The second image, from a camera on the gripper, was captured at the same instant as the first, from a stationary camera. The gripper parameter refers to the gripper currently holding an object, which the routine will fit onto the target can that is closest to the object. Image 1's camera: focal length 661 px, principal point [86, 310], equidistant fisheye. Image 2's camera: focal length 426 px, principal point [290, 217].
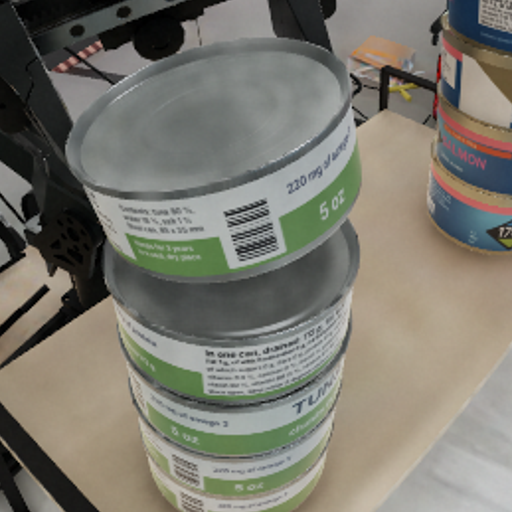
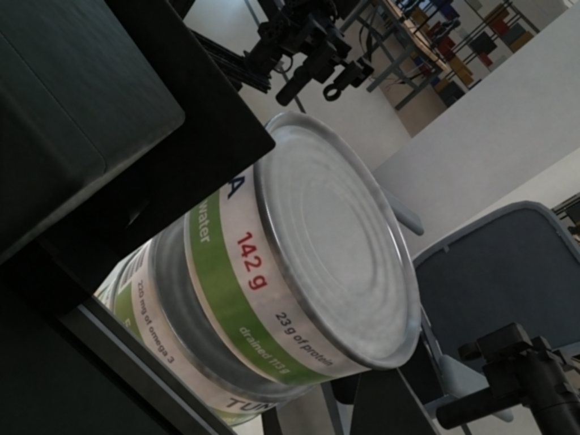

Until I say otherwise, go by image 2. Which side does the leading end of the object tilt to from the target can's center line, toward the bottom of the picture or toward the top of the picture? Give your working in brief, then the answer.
Leading end at [272, 266]
30 mm back along its center line: [340, 235]
If it were straight, that would be at [330, 220]
The difference has a component of 18.0 px toward the bottom of the picture
At about 3.09 px/mm, that's 18.0 / 3.09 = 5.8 mm
Its rear end leans asin(5.8 / 30) = 11° that way, so its leading end points toward the top of the picture
=> up
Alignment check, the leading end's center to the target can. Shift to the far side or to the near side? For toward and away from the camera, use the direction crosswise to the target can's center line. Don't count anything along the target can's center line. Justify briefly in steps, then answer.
Image 2: leading end at [272, 266], target can at [254, 286]
Image 1: leading end at [233, 196], target can at [230, 243]
Let g be the gap along the axis, d the offset away from image 2's camera, and s the offset downward in image 2
s ≈ -1.6 mm
In image 2 it looks 9.4 mm out along the axis: 0.76 g + 0.65 d = 9.4
In image 1 it looks 14.7 mm out along the axis: 0.76 g - 0.64 d + 0.05 s = 14.7
Solving: g = 15.9 mm, d = -4.2 mm
=> far side
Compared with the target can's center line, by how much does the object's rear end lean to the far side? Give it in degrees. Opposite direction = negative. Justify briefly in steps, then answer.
Leading end at [272, 266]
30 mm back along its center line: [340, 235]
If it were straight, that would be at [330, 220]
The difference has a component of 0.1 px to the far side
At about 1.39 px/mm, that's 0.1 / 1.39 = 0.1 mm
Its rear end leans asin(0.1 / 30) = 0° that way
=> 0
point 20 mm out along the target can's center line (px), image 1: [227, 193]
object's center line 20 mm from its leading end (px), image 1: [217, 144]
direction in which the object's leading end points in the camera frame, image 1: [0.37, 0.68, 0.63]
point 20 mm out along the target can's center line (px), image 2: [287, 260]
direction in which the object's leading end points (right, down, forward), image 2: [-0.76, 0.40, 0.51]
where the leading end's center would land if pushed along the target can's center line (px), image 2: [246, 288]
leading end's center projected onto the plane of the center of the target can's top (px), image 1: [235, 235]
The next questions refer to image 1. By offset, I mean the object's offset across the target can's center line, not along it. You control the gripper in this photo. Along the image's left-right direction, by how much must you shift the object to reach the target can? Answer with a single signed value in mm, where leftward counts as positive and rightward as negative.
+1.9 mm
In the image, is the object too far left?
No
